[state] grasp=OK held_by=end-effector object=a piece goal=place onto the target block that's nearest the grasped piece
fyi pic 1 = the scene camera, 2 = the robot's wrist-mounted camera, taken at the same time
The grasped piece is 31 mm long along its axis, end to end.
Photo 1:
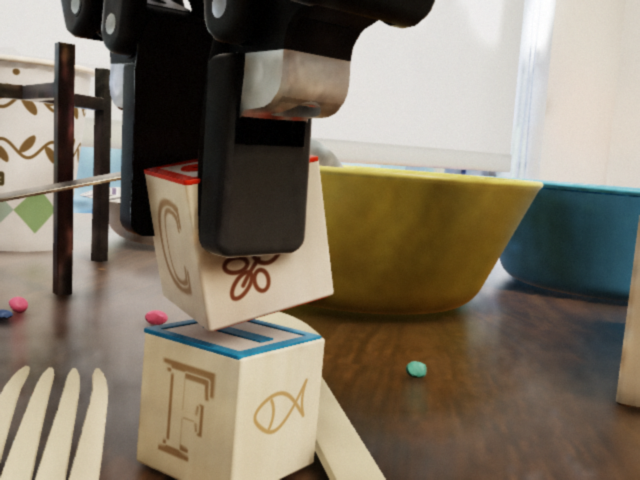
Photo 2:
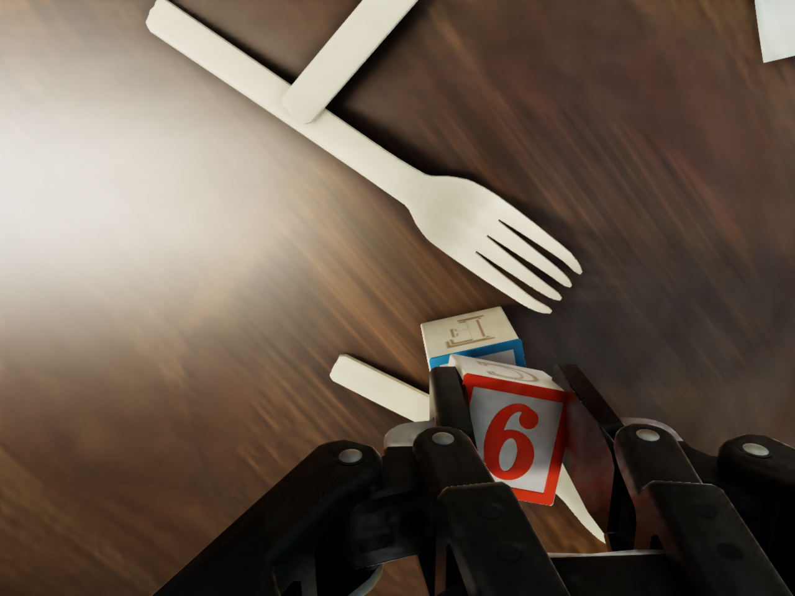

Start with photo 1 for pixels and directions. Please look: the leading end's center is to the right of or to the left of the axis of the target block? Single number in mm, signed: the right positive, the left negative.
+2
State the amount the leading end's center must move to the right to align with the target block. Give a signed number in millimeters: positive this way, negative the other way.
-2
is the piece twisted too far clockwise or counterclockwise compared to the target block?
clockwise
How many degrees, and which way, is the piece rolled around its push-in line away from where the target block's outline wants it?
24° clockwise.
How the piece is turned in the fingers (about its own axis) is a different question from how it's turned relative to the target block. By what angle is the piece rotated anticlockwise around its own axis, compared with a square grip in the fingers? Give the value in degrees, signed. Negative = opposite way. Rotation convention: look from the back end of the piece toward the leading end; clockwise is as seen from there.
-11
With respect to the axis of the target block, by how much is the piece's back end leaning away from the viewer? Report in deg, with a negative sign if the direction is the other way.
-8
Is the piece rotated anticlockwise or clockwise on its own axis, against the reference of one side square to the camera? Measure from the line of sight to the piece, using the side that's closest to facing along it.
Anticlockwise
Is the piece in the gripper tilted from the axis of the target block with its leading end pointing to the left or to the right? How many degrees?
Right, 11 degrees
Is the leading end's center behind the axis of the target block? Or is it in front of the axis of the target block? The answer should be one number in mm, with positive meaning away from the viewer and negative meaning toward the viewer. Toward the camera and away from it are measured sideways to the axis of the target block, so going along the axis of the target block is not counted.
+2
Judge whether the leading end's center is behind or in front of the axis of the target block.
Behind
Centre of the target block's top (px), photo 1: (235, 331)
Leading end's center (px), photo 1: (246, 296)
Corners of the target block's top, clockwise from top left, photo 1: (141, 327), (229, 310), (326, 334), (243, 357)
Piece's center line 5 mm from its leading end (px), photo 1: (243, 275)
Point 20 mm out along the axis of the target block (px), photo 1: (241, 242)
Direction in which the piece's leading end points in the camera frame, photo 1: [0.10, 0.96, 0.27]
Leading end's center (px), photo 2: (487, 409)
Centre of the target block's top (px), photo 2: (481, 390)
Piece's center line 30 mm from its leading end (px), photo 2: (506, 440)
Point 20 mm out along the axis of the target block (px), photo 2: (492, 422)
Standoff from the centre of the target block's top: 8 mm
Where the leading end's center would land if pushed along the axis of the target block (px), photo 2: (483, 398)
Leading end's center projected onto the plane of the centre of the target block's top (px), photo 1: (243, 329)
